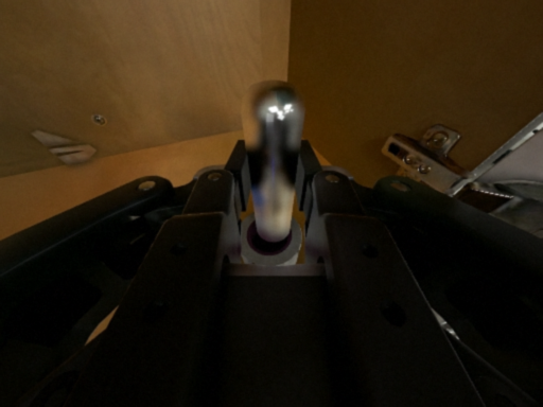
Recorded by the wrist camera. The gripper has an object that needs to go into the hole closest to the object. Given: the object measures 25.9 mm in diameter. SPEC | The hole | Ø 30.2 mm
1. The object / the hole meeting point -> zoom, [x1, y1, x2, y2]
[150, 80, 340, 270]
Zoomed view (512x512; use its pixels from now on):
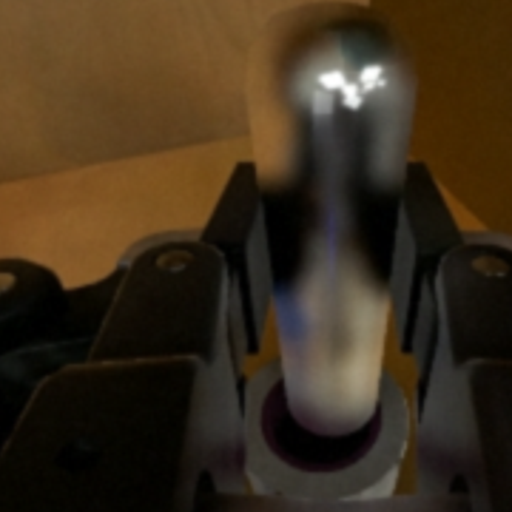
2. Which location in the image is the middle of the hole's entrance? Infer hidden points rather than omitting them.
(321, 413)
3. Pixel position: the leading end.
(332, 399)
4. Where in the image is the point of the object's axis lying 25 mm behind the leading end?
(331, 342)
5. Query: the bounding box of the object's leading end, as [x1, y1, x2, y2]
[288, 365, 376, 438]
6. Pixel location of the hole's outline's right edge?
(373, 411)
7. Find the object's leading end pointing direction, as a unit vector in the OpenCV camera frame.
[0.01, 0.69, 0.73]
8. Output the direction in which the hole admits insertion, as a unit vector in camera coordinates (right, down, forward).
[0.02, 0.64, 0.77]
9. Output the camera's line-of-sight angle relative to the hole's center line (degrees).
29°
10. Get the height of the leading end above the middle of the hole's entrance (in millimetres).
1 mm
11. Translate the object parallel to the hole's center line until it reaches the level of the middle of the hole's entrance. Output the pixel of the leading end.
(332, 401)
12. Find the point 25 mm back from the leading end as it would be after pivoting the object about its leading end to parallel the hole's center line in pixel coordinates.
(331, 347)
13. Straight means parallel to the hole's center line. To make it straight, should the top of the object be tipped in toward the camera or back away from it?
It should be tipped 4 degrees in toward the camera.
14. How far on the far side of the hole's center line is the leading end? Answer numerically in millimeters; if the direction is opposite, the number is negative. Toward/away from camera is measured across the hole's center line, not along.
4
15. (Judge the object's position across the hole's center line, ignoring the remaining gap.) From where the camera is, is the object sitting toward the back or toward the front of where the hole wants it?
back
